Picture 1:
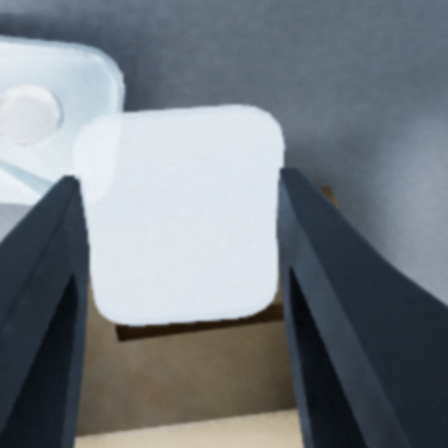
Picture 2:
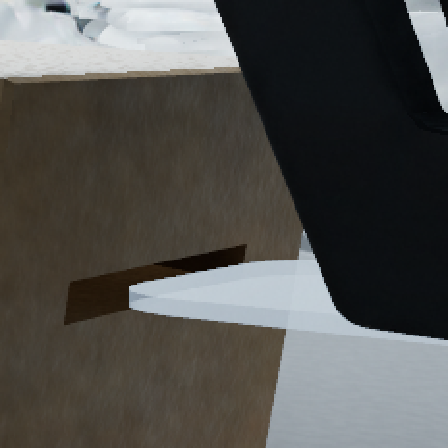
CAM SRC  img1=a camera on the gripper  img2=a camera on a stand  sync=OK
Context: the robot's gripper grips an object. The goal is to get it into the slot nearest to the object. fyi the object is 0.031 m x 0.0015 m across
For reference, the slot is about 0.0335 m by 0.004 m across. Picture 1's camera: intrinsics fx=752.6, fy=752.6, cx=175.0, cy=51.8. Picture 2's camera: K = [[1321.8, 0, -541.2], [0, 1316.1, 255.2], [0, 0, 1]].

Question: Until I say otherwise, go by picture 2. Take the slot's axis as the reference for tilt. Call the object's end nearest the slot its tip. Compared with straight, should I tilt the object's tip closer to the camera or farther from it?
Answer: Closer to the camera.
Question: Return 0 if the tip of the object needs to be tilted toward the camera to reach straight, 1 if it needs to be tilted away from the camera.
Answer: 0
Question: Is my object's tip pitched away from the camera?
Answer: Yes.
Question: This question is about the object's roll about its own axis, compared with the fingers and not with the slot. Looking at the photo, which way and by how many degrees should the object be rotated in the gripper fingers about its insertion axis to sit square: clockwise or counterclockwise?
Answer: clockwise, 3°
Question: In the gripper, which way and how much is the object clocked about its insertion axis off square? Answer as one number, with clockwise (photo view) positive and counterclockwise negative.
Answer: -3°
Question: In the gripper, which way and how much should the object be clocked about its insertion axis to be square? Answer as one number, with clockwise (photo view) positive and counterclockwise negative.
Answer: 3°
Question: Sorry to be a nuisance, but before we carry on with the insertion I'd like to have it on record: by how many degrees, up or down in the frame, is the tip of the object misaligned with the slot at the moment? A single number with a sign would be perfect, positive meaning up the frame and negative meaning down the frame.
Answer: -7°
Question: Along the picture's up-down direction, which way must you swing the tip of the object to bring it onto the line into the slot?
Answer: Upward
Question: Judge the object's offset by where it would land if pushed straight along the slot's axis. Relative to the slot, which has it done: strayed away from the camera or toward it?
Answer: away
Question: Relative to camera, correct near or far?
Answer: Near
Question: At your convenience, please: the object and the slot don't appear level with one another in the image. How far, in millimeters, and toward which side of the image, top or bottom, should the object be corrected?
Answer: Toward the bottom, 0.7 mm
